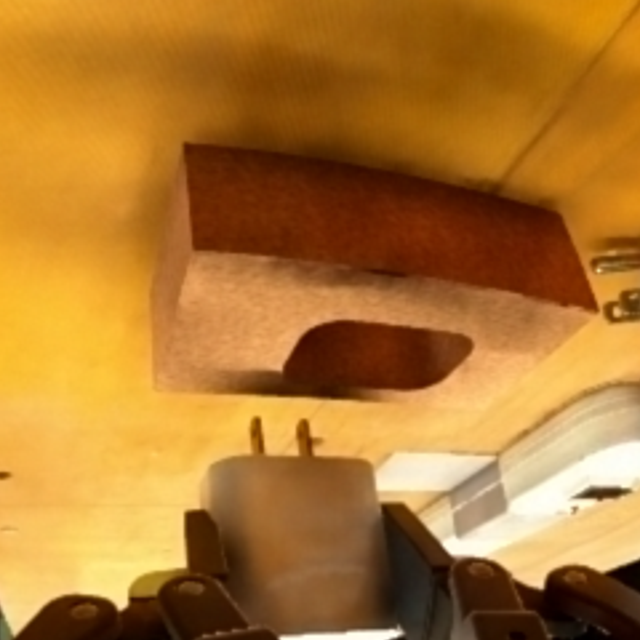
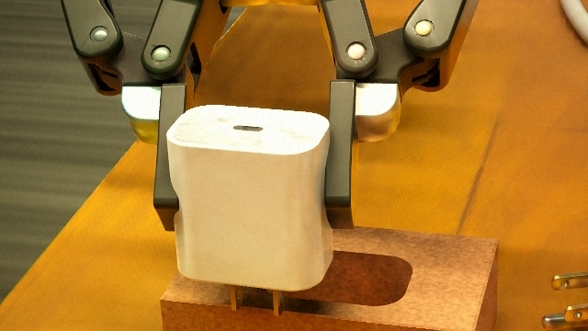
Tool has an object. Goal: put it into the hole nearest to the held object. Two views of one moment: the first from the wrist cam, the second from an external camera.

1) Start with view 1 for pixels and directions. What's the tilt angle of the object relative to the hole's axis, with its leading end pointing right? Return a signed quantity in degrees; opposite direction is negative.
-0.9
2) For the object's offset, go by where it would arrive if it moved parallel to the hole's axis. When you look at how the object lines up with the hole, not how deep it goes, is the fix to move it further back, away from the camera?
No
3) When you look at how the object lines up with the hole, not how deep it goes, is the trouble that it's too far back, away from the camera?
Yes
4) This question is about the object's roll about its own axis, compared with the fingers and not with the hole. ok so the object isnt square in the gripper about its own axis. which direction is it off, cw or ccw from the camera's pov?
cw
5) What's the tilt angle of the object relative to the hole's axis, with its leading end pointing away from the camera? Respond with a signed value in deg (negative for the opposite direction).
1.5
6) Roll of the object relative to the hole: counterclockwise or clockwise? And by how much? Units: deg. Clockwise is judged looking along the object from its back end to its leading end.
0.7° clockwise
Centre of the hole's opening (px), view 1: [379, 358]
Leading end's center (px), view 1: [278, 420]
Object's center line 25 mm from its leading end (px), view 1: [290, 511]
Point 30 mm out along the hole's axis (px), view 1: [402, 480]
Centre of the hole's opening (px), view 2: [338, 275]
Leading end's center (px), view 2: [258, 310]
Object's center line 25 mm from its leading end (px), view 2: [254, 234]
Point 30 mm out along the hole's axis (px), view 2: [334, 188]
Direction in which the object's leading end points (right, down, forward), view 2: [0.04, 0.90, 0.44]
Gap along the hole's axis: 3.4 mm
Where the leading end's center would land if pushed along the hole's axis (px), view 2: [259, 320]
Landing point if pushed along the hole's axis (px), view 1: [276, 408]
